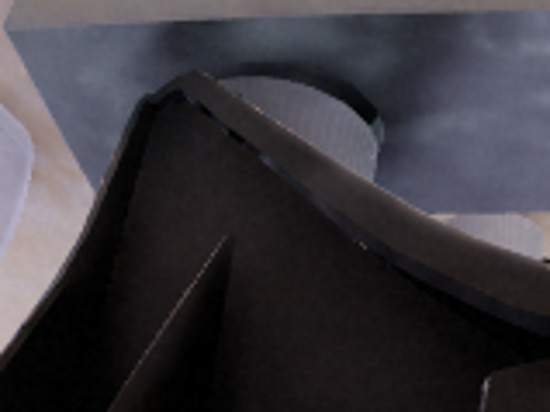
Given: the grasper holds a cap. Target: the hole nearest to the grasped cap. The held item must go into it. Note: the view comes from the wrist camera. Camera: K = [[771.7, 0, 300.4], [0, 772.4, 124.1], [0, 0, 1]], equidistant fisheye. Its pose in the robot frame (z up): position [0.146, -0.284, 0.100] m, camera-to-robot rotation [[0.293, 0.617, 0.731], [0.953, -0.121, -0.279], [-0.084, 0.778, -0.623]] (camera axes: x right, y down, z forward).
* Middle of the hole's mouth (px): (280, 131)
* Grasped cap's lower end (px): (276, 141)
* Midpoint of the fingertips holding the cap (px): (320, 133)
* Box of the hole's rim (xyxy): [179, 60, 382, 189]
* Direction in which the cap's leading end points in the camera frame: [0.17, -0.81, 0.57]
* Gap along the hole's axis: 1.8 mm
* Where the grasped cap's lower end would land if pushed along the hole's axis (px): (277, 132)
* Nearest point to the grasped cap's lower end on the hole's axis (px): (279, 140)
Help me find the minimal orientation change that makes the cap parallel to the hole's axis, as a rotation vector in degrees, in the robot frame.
[-6, -2, 0]
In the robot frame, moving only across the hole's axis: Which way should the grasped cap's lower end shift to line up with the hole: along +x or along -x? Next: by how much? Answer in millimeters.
0.1 mm -x
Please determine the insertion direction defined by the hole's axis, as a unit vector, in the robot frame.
[0.00, 0.00, -1.00]
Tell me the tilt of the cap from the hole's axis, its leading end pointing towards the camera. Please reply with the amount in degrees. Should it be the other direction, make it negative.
3.9
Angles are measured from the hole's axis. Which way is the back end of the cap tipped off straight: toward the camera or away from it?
The back end is tipped away from the camera.
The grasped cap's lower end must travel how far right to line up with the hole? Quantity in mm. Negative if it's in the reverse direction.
0.3
